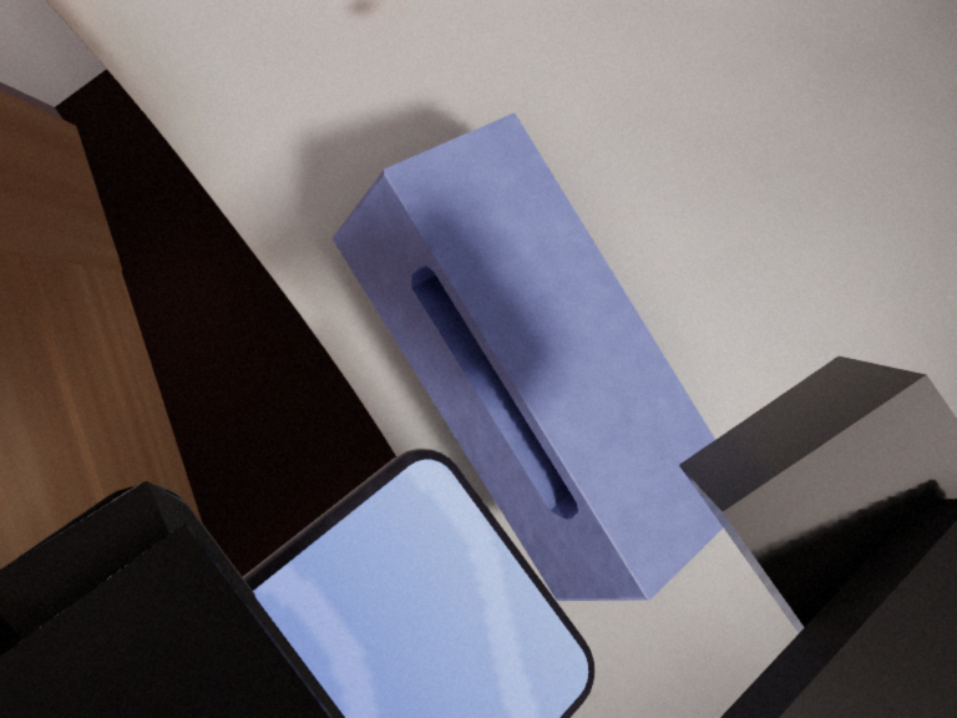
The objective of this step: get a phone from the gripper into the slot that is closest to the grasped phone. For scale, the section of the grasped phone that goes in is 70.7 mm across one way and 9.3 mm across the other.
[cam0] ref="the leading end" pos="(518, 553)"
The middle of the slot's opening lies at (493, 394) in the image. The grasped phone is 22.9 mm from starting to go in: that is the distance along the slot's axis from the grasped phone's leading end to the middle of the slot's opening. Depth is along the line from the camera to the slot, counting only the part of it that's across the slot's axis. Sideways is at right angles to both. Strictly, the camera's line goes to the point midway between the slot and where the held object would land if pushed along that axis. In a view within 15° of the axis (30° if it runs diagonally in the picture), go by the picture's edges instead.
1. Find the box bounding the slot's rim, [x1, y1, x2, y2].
[406, 260, 584, 519]
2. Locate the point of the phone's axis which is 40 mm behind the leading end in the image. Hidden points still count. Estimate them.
(387, 675)
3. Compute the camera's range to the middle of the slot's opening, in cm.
21.2 cm
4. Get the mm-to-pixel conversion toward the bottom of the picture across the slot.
3.9
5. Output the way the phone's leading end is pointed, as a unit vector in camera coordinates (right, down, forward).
[0.71, -0.53, 0.46]
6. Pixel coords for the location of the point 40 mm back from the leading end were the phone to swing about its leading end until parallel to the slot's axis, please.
(383, 665)
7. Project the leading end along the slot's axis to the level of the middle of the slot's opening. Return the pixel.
(583, 499)
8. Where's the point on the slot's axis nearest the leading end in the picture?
(425, 440)
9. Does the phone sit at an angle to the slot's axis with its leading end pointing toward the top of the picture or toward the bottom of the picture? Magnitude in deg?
Up, 4°
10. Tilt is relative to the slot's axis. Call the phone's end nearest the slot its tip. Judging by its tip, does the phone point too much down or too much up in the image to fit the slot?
up
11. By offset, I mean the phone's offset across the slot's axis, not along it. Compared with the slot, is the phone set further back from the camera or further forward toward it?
Further forward
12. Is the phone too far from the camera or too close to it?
Too close to the camera, by 4.9 mm.
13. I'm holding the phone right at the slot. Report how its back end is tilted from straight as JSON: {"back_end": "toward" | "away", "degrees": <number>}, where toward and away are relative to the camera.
{"back_end": "away", "degrees": 4}
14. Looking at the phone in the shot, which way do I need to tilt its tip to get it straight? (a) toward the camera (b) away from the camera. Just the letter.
b
